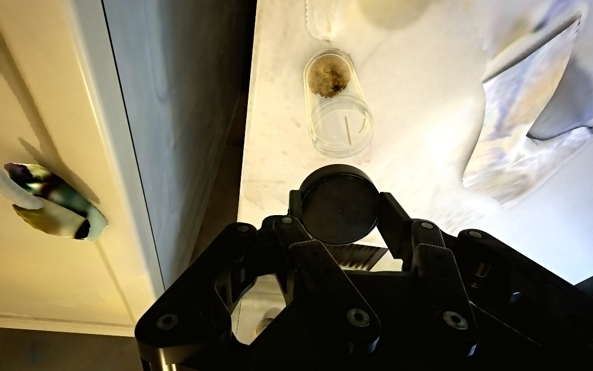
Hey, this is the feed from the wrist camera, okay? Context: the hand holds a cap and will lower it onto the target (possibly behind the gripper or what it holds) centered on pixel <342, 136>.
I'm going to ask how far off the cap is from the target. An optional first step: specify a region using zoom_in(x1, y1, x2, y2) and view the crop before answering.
zoom_in(220, 70, 430, 280)
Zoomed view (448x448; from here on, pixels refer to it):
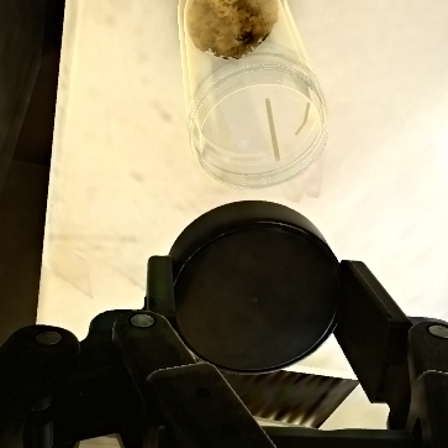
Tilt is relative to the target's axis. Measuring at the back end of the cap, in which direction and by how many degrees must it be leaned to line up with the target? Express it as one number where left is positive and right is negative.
+5°
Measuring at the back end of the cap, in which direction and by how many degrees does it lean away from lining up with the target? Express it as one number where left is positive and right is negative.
-5°
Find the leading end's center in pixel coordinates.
[247, 278]
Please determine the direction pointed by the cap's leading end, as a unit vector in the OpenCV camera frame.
[-0.01, -0.43, 0.90]
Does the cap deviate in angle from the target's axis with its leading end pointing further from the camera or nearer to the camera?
Further
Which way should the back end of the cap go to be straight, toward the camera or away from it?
Away from the camera, by 18°.
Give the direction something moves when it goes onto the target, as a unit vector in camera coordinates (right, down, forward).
[0.00, -0.70, 0.71]
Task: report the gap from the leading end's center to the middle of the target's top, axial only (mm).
43.9
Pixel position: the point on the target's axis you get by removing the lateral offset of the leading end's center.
[279, 232]
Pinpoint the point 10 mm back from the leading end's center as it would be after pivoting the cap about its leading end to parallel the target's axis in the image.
[251, 304]
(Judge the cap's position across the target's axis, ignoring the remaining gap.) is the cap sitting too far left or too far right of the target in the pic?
too far left
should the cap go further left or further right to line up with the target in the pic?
further right
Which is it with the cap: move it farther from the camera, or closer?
Move it closer to the camera, 16.5 mm.
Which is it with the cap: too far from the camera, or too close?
Too far from the camera, 16.5 mm.
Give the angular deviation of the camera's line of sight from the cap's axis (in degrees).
30
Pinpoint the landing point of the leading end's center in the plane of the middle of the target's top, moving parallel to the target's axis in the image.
[234, 185]
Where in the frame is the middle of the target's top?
[260, 140]
